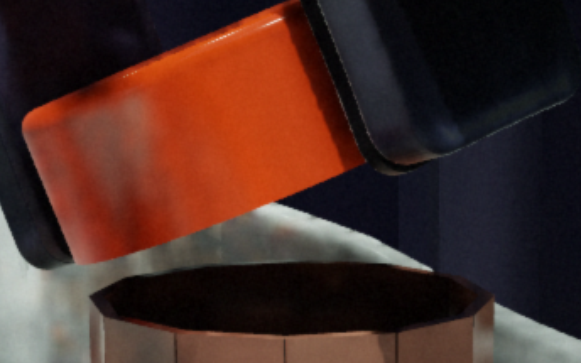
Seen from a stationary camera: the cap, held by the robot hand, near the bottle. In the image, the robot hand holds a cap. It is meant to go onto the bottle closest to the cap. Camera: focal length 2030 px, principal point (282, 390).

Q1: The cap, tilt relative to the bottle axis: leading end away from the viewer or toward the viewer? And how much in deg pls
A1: toward, 1°

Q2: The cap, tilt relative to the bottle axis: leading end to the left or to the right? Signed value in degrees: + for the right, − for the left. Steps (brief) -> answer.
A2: Leading end at (294, 172)
10 mm back along its center line: (252, 71)
If it were straight, that would be at (293, 63)
The difference has a component of 41.5 px to the left
At about 10.89 px/mm, that's 41.5 / 10.89 = 3.8 mm
Its top leans asin(3.8 / 10) = 22° that way, so its leading end points to the right
Answer: 22

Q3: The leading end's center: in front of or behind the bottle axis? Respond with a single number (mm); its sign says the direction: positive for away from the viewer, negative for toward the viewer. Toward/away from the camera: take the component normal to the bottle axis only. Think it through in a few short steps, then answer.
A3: Leading end at (294, 172), bottle at (291, 293)
Gap along the axis ≈ 11.4 mm
Pushed straight on, it lands at (294, 292)
Its miss has a component of 0.7 px away from the viewer
Scale that way ≈ 1.94 px/mm
Offset = 0.7 / 1.94 = 0.4 mm
Answer: 0.4
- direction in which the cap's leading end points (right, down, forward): [0.39, 0.90, 0.19]
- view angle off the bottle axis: 79°
